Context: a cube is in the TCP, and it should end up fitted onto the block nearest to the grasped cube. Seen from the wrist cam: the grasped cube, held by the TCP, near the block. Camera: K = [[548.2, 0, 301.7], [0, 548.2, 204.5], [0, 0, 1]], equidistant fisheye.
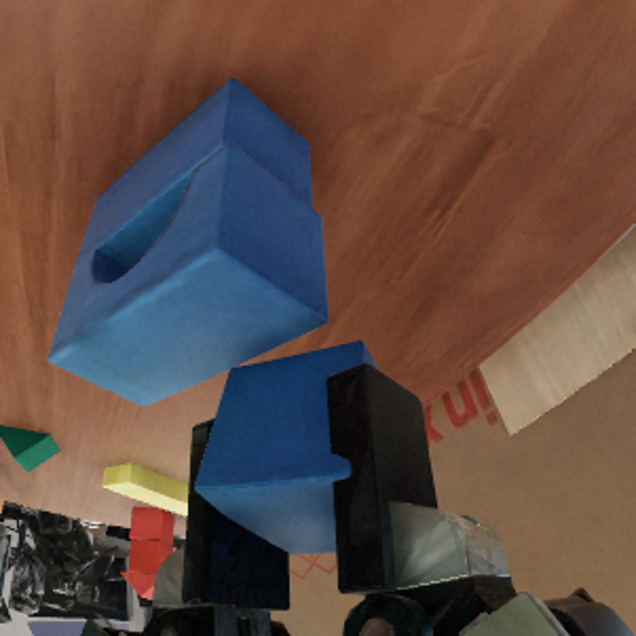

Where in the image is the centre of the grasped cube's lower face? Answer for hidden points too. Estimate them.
(323, 399)
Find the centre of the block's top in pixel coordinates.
(171, 347)
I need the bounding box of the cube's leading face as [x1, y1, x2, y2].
[229, 337, 411, 445]
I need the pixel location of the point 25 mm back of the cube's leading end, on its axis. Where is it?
(308, 504)
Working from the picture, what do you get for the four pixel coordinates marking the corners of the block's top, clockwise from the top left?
(45, 362), (217, 248), (331, 323), (144, 408)
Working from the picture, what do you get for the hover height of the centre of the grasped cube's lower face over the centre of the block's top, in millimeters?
7.6 mm
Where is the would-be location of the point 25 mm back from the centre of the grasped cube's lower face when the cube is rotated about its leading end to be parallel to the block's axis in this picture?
(329, 514)
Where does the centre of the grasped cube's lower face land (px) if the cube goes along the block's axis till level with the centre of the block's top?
(322, 367)
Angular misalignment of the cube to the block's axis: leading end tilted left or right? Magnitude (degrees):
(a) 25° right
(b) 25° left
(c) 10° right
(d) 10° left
c
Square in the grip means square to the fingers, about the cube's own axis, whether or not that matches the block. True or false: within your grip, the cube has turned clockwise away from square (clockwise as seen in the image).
True
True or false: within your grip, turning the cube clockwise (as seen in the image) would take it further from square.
True
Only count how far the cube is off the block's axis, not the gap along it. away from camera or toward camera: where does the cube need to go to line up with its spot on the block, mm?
toward camera, 5.6 mm
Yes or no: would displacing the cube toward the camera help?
Yes
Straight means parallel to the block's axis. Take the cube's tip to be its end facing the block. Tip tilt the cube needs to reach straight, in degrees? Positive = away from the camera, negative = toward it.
-11°
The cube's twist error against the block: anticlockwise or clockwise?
The twist error is clockwise.
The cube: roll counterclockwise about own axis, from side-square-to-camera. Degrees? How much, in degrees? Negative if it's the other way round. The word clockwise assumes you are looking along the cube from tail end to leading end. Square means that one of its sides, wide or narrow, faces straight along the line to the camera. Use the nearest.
28
